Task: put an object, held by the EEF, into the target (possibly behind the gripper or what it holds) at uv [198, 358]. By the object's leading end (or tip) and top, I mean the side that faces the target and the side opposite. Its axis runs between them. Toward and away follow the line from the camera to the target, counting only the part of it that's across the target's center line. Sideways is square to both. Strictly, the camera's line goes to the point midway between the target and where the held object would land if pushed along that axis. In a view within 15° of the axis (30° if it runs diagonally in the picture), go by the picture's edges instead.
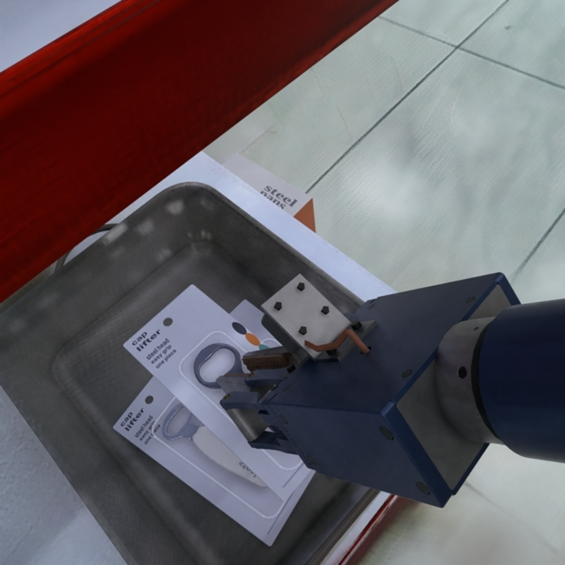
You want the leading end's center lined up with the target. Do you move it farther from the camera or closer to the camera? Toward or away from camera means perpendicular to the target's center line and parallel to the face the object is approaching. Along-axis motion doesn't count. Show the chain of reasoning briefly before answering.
Leading end at (232, 380), target at (198, 358)
Gap along the axis ≈ 13.0 mm
Pushed straight in, it lands at (236, 386)
Its miss has a component of 43.7 px closer to the camera
Scale that way ≈ 1.24 px/mm
Offset = 43.7 / 1.24 = 35.2 mm
Answer: farther
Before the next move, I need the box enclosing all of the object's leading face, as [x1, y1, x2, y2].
[122, 284, 355, 502]
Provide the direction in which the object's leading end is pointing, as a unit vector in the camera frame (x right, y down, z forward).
[0.05, 0.53, 0.85]
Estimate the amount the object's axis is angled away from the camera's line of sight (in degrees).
23°
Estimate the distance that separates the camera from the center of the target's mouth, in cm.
39.4 cm
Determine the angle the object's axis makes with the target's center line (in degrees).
3°
